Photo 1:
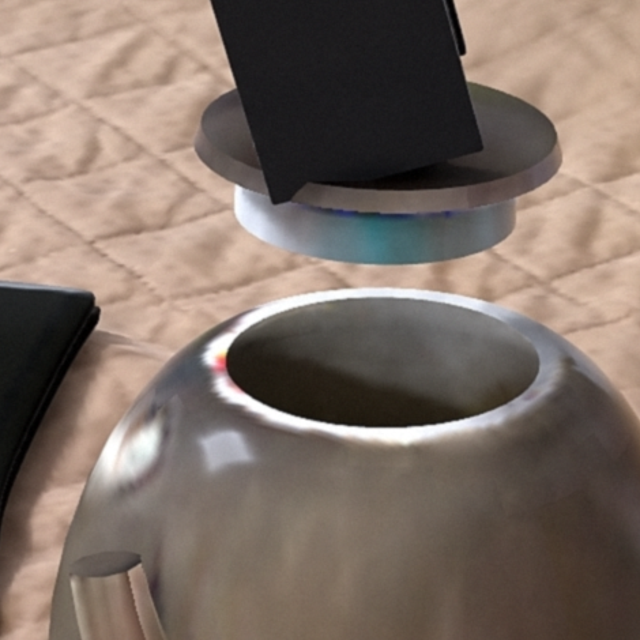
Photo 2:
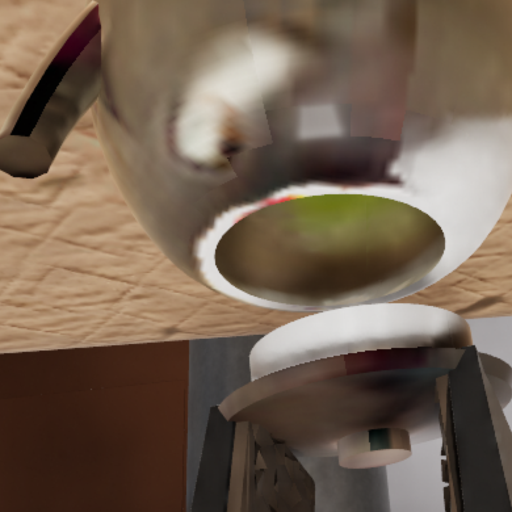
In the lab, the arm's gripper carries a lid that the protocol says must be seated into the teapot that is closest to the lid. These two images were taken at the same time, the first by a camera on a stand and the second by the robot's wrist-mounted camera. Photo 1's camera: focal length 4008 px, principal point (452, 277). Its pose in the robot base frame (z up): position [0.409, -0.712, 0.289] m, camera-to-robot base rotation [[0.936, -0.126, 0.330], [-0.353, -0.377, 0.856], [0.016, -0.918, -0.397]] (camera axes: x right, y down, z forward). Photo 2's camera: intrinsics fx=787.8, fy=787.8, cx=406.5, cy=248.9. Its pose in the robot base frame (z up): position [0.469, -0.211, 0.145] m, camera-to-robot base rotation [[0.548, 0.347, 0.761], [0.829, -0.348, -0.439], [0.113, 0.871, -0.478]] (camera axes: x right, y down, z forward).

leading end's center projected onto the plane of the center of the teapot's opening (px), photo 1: (374, 347)
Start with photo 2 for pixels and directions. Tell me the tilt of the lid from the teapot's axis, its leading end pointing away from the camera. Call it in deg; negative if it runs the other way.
-1
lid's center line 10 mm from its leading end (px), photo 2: (369, 410)
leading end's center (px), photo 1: (375, 212)
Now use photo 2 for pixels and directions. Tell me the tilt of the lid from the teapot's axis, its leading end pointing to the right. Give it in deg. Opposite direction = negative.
-2
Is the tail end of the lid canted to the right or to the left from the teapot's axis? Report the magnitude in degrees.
2° right
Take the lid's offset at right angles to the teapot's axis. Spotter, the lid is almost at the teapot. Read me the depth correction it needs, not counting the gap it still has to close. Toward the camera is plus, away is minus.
-2.1 mm
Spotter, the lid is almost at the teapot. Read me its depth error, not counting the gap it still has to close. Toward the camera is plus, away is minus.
+2.1 mm
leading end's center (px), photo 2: (361, 349)
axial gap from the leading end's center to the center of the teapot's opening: 18.4 mm
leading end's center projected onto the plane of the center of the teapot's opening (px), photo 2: (352, 248)
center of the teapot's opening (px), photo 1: (382, 360)
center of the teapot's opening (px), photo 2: (332, 256)
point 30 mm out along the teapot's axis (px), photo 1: (384, 138)
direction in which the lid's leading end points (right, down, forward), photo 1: [-0.05, 0.93, 0.37]
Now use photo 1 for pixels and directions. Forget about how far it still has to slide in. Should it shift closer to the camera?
Yes
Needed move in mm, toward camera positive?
4.0 mm
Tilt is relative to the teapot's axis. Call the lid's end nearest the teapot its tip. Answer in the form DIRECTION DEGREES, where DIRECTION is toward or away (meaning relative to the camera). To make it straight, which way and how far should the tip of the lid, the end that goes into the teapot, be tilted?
away 2
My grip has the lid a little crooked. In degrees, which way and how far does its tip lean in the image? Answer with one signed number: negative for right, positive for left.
2°
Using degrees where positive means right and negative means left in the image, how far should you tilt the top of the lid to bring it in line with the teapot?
-2°
